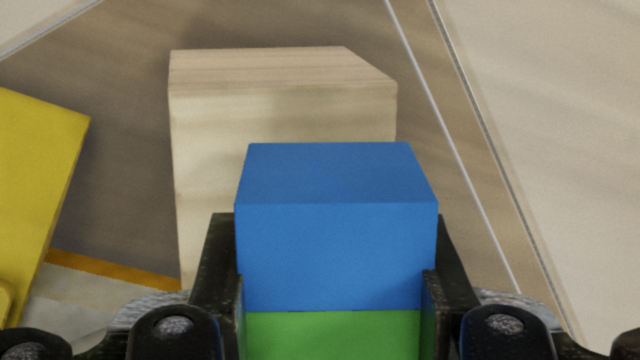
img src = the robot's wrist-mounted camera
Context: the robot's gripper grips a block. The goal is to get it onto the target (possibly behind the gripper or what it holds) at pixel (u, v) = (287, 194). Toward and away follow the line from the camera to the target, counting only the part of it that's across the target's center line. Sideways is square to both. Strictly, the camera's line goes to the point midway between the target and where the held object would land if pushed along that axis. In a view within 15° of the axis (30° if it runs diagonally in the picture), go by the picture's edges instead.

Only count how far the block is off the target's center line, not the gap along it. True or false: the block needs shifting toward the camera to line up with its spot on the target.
True
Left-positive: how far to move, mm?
4.5 mm
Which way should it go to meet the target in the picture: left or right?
Left
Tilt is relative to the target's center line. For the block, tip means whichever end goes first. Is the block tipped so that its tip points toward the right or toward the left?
Its tip points toward the right.
